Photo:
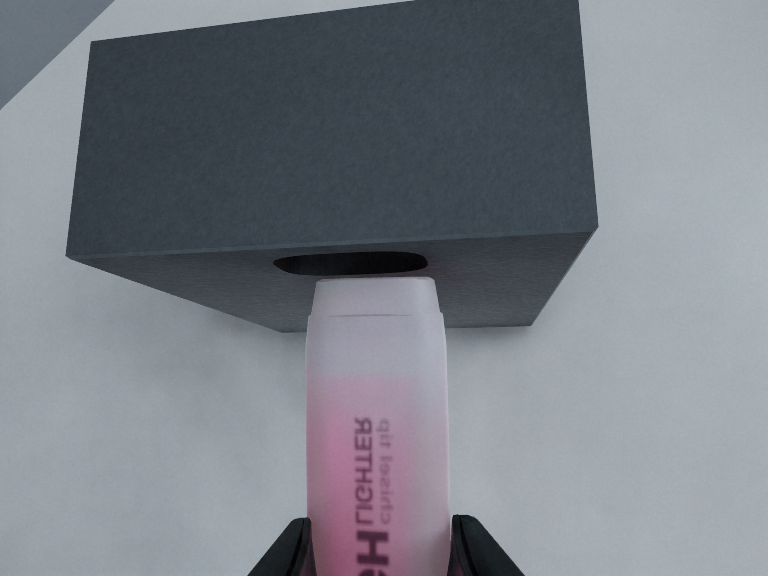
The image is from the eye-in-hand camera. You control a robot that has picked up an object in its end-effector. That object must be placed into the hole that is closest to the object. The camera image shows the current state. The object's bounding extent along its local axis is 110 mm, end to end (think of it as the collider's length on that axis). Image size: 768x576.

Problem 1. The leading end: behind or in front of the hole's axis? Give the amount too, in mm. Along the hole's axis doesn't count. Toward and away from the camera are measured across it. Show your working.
Leading end at x=375, y=278, hole at x=351, y=264
Gap along the axis ≈ 2.4 mm
Pushed straight in, it lands at x=375, y=264
Its miss has a component of 0.2 px away from the viewer
Scale that way ≈ 1.42 px/mm
Offset = 0.2 / 1.42 = 0.1 mm
So: 0.1 mm behind

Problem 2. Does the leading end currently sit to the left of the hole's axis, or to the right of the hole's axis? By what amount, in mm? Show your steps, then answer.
Leading end at x=375, y=278, hole at x=351, y=264
Gap along the axis ≈ 2.4 mm
Pushed straight in, it lands at x=375, y=264
Its miss has a component of 24.2 px to the right
Scale that way ≈ 5.75 px/mm
Offset = 24.2 / 5.75 = 4.2 mm
So: 4.2 mm right

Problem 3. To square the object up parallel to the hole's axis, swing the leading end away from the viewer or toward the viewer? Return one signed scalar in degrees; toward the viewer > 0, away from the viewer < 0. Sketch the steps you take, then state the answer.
If it were straight, the object would be seen about 77° from end-on
It's seen about 88° from end-on
Its tail end leans 88 - 77 = 11° away from the viewer, so its leading end points toward the viewer
So: -11

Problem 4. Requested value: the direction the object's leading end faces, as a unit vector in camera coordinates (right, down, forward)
[-0.02, -1.00, 0.01]

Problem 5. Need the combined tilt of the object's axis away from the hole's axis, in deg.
11
